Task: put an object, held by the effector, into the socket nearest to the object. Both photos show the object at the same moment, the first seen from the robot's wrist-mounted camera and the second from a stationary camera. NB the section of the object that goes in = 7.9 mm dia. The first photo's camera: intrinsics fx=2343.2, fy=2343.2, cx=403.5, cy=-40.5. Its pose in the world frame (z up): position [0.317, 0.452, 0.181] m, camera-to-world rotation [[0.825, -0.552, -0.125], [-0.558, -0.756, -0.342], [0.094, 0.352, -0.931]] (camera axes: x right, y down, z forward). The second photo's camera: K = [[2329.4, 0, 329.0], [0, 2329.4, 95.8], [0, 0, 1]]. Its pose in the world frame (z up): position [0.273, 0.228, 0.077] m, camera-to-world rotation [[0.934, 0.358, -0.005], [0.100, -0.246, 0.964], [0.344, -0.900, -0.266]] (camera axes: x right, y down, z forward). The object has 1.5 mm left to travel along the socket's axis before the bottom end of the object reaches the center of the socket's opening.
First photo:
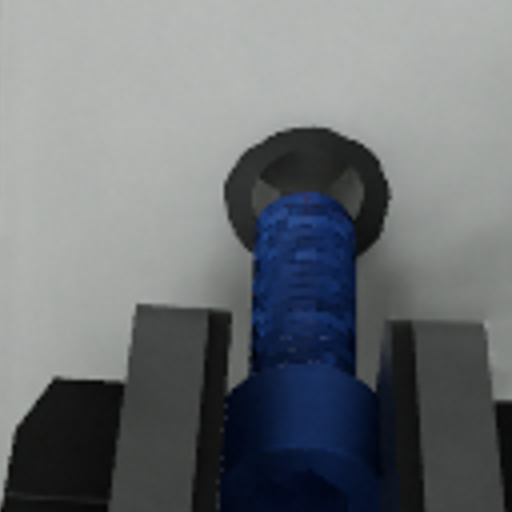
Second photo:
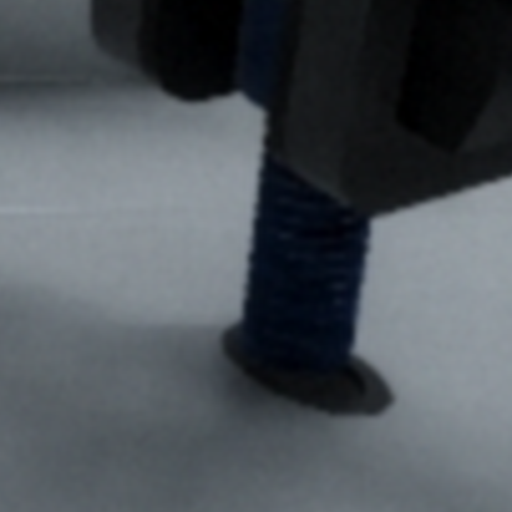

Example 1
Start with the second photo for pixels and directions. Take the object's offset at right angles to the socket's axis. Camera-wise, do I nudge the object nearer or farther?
farther

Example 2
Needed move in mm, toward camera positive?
-1 mm

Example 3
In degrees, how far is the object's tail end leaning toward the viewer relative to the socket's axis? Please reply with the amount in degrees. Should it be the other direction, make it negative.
+11

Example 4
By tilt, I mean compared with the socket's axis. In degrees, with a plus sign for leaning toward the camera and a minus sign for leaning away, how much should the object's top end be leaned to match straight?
-11°

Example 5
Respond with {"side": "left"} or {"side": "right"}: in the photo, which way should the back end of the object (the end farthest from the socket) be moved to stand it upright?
{"side": "right"}

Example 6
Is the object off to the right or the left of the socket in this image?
The left

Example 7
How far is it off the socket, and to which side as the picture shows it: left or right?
1 mm to the left
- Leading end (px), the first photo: (305, 230)
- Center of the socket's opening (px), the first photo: (308, 200)
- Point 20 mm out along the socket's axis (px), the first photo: (323, 327)
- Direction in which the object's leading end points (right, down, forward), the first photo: [-0.02, -0.59, 0.80]
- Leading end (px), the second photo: (295, 348)
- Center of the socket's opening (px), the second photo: (307, 367)
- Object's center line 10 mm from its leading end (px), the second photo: (312, 222)
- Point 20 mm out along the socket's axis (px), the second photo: (409, 108)
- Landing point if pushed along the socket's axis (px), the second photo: (288, 367)
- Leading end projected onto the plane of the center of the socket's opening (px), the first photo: (304, 221)

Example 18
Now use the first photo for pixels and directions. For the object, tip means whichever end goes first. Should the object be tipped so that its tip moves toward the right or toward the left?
Its tip should move toward the left.

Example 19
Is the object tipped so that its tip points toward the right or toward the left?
Its tip points toward the right.

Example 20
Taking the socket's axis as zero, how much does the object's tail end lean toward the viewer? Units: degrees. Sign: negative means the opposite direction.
-15
